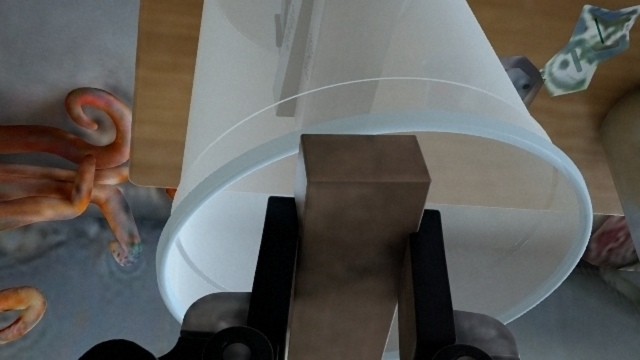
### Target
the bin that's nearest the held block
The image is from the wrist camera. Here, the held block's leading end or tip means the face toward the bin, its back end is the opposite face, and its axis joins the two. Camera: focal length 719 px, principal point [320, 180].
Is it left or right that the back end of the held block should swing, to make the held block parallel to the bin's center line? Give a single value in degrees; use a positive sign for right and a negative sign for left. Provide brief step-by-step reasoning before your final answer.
Leading end at [337, 255]
10 mm back along its center line: [343, 287]
If it were straight, that would be at [343, 291]
The difference has a component of 1.0 px right
At about 4.32 px/mm, that's 1.0 / 4.32 = 0.2 mm
Its back end leans asin(0.2 / 10) = 1° that way, so its leading end points left
So: -1
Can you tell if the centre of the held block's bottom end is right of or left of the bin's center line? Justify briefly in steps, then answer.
Leading end at [337, 255], bin at [376, 272]
Gap along the axis ≈ 6.3 mm
Pushed straight in, it lands at [334, 233]
Its miss has a component of 35.2 px left
Scale that way ≈ 3.88 px/mm
Offset = 35.2 / 3.88 = 9.1 mm
So: Left
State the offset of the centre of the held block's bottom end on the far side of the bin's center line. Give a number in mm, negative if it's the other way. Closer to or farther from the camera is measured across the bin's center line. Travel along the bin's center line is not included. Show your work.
Leading end at [337, 255], bin at [376, 272]
Gap along the axis ≈ 6.3 mm
Pushed straight in, it lands at [334, 233]
Its miss has a component of 44.9 px toward the camera
Scale that way ≈ 2.1 px/mm
Offset = 44.9 / 2.1 = 21.4 mm
So: -21.4
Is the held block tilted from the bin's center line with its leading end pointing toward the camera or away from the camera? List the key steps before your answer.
If it were straight, the held block would be seen about 57° from end-on
It's seen about 49° from end-on
Its back end leans 57 - 49 = 8° toward the camera, so its leading end points away from the camera
So: Away
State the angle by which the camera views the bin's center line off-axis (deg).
59°
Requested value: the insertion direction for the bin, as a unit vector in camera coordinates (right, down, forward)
[-0.11, -0.77, 0.63]
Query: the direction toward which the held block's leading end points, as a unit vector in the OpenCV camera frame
[-0.12, -0.67, 0.73]
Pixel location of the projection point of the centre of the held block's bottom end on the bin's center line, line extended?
[380, 292]
